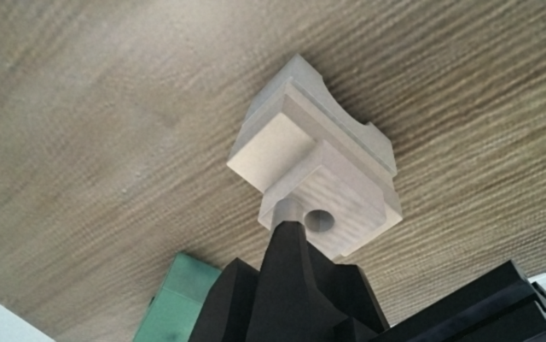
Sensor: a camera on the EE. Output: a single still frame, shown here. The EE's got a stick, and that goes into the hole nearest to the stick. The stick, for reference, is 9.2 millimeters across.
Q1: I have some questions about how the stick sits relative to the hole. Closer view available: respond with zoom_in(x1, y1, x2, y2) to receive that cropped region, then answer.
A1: zoom_in(210, 150, 360, 300)
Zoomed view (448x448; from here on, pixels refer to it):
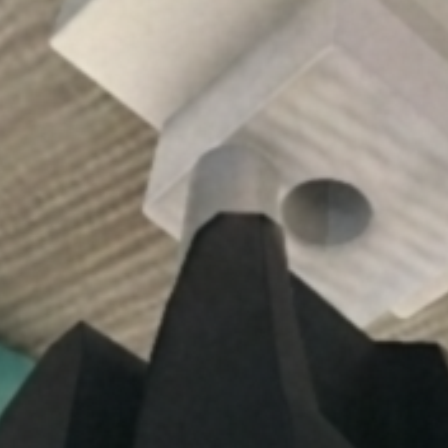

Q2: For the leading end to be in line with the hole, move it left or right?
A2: Right

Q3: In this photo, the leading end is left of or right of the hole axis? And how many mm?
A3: Left, 9.9 mm

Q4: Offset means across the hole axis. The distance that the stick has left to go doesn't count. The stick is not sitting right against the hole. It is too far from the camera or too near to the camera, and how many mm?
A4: Too near to the camera, by 5.4 mm.

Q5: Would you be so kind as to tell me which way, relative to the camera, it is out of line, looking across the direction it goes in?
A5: Toward the camera
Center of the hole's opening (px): x=325, y=217
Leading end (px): x=234, y=179
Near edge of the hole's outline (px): x=330, y=181
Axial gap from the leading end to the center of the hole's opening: 2.0 mm
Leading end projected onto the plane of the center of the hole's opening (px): x=236, y=167
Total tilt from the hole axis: 4°
